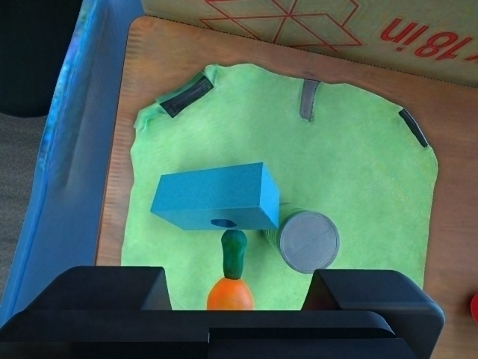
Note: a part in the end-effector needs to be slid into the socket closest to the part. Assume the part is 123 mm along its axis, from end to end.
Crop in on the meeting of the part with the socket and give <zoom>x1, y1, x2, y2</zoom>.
<zoom>170, 140, 340, 310</zoom>
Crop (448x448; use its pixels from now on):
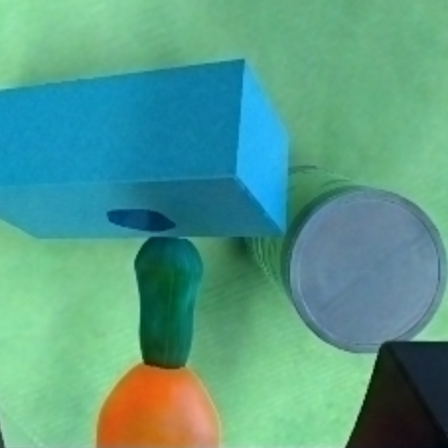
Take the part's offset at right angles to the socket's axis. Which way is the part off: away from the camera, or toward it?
toward
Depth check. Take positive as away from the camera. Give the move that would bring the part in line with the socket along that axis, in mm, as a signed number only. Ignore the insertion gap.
+8.3
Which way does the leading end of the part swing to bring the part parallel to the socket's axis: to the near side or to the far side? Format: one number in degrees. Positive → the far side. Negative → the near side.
15
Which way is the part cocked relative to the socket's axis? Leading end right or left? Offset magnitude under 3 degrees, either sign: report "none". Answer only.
left
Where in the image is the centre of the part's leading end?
(169, 236)
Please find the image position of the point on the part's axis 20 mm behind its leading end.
(165, 320)
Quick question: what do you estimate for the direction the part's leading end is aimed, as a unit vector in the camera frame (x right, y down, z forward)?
[0.05, -0.97, 0.22]
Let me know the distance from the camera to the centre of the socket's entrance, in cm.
16.7 cm
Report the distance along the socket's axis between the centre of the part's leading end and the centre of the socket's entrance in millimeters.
5.7 mm
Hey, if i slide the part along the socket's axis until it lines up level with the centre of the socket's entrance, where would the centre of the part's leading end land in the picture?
(172, 214)
